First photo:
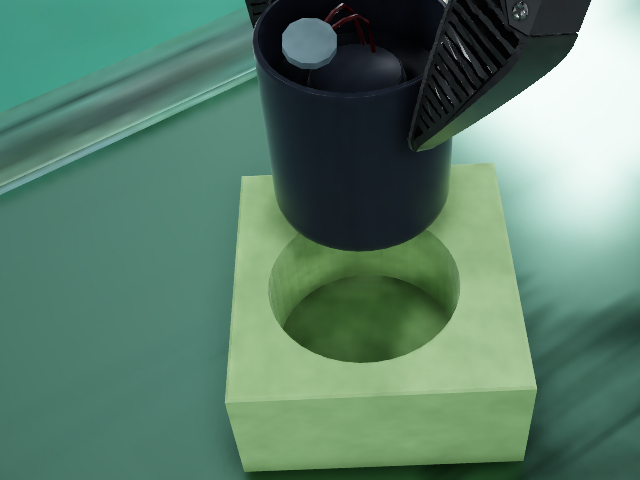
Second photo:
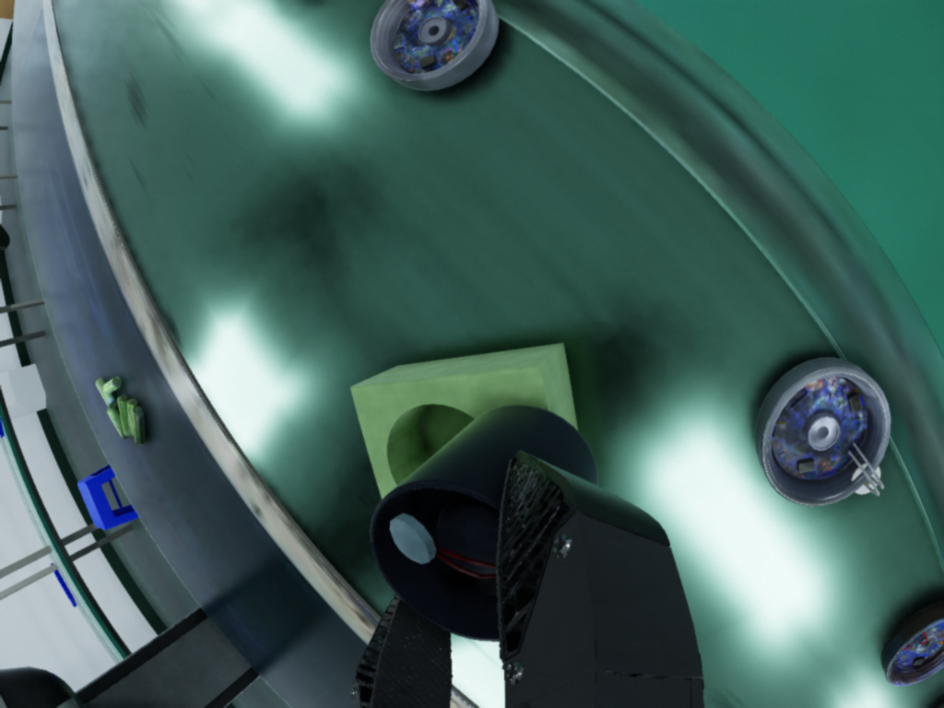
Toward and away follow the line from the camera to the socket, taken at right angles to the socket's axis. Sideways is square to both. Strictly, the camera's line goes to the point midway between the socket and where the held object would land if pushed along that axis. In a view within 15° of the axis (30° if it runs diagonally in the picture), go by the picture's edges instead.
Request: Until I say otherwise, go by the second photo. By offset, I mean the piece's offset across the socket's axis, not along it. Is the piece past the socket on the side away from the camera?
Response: No

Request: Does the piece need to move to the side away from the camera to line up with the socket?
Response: Yes

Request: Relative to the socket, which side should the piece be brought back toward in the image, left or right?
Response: Left

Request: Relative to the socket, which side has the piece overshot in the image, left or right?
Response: Right

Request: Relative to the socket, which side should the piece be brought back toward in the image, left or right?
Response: Left
